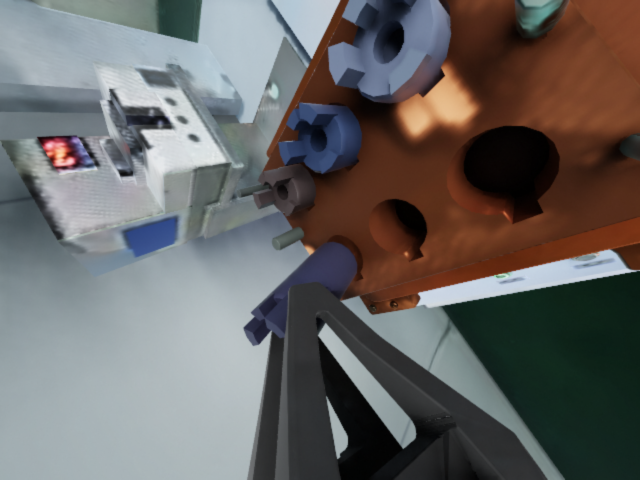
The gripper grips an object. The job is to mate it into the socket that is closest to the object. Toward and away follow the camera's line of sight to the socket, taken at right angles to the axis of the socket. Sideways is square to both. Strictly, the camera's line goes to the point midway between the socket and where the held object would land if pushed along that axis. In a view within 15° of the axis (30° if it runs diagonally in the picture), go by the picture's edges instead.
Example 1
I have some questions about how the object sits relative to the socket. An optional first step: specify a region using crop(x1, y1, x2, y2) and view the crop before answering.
crop(200, 180, 400, 380)
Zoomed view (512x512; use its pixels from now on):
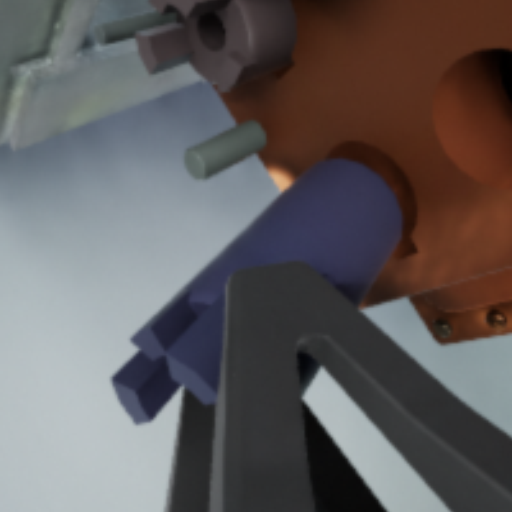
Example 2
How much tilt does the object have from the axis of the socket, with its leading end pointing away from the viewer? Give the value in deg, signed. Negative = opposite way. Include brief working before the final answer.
If it were straight, the object would be seen about 48° from end-on
It's seen about 42° from end-on
Its back end leans 48 - 42 = 6° toward the viewer, so its leading end points away from the viewer
So: +6
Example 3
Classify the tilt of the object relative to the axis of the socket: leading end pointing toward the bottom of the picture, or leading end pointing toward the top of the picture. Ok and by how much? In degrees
Up, 9°
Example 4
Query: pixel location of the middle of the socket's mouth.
(371, 201)
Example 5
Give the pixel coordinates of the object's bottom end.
(348, 208)
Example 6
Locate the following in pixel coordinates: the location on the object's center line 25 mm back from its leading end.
(297, 270)
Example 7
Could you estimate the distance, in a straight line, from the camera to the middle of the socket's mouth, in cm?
13.6 cm
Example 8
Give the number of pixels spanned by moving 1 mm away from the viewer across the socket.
2.8
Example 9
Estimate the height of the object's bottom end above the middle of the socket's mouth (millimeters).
7.6 mm
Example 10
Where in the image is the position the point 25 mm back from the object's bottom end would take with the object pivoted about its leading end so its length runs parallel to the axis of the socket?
(278, 261)
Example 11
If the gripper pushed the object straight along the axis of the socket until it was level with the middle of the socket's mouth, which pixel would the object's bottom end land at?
(365, 194)
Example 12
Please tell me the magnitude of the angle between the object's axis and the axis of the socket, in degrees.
11°
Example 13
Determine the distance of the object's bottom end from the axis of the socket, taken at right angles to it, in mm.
2.1 mm
